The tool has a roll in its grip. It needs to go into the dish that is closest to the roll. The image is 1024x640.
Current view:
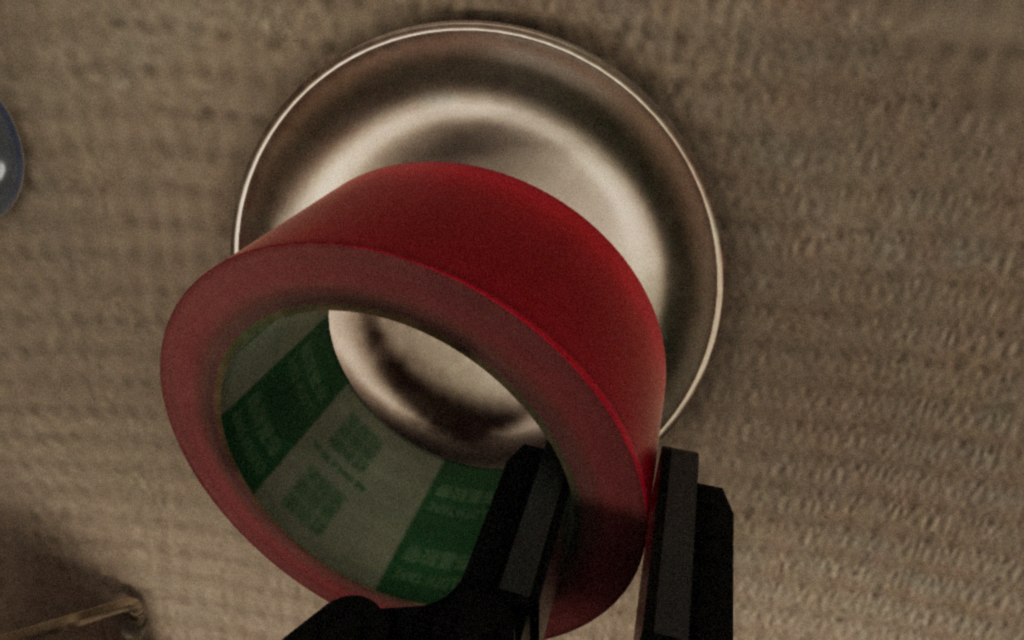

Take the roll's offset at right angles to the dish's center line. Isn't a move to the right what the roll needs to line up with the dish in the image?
No
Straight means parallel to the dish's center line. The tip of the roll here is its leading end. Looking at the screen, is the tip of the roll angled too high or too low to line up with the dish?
Too high
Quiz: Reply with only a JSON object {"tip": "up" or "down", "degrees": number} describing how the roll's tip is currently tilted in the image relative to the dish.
{"tip": "up", "degrees": 13}
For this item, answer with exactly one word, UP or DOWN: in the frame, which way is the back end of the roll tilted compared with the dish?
DOWN
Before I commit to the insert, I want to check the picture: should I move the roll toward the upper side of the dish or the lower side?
Move it toward the upper side in the picture.
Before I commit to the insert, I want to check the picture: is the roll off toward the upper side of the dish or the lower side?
It's off toward the lower side in the picture.
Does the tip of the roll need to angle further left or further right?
Further left
